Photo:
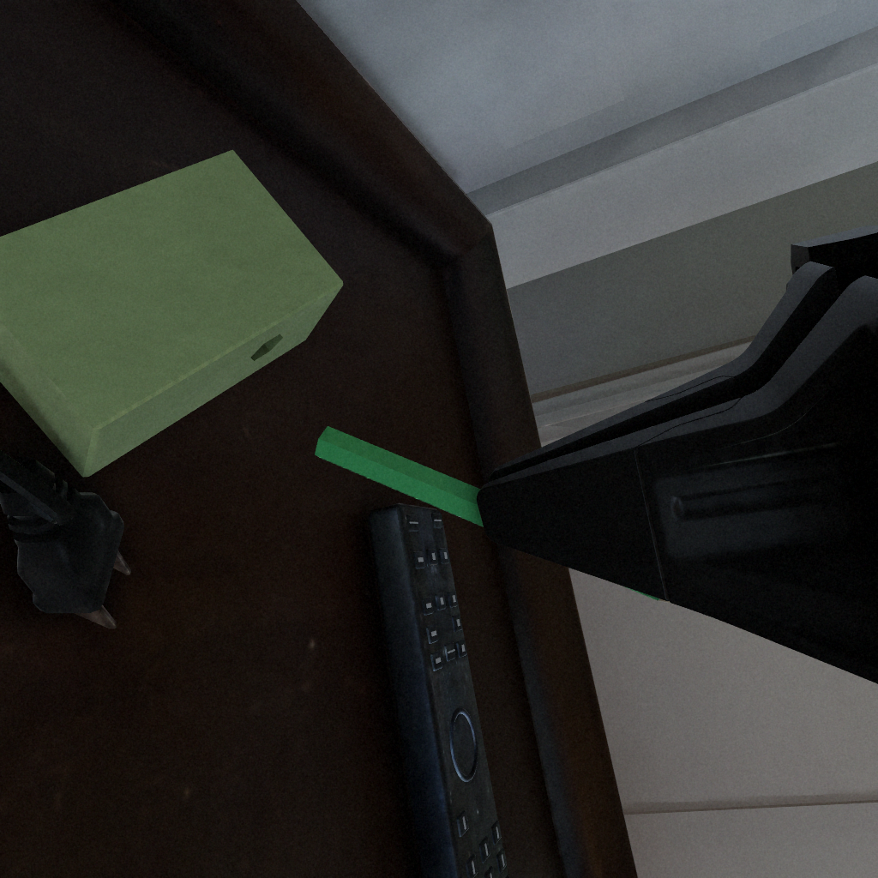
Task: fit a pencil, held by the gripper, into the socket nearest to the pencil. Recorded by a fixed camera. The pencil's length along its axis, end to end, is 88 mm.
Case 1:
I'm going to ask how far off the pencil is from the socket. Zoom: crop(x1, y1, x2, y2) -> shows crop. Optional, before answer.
crop(190, 230, 520, 560)
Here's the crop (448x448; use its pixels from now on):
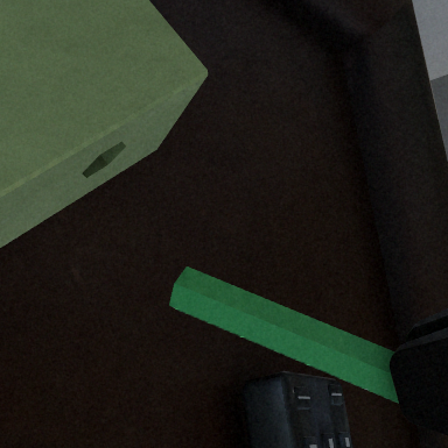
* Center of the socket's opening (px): [104, 159]
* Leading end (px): [180, 287]
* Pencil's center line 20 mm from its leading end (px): [294, 335]
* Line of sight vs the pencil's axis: 71°
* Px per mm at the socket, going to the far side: 1.5
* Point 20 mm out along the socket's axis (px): [192, 264]
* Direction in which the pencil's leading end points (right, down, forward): [-0.91, -0.37, 0.19]
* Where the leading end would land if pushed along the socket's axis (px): [95, 187]
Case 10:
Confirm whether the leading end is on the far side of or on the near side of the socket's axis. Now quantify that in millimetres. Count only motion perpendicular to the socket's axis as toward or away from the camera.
Far side, 11.5 mm
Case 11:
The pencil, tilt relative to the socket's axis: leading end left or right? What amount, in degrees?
Left, 26°
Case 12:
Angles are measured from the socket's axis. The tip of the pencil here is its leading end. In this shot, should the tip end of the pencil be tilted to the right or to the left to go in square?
It should be tilted to the right.
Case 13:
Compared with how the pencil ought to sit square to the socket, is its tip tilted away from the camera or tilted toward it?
Away from the camera
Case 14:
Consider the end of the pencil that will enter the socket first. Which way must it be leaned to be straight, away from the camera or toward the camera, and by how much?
Toward the camera, 17°
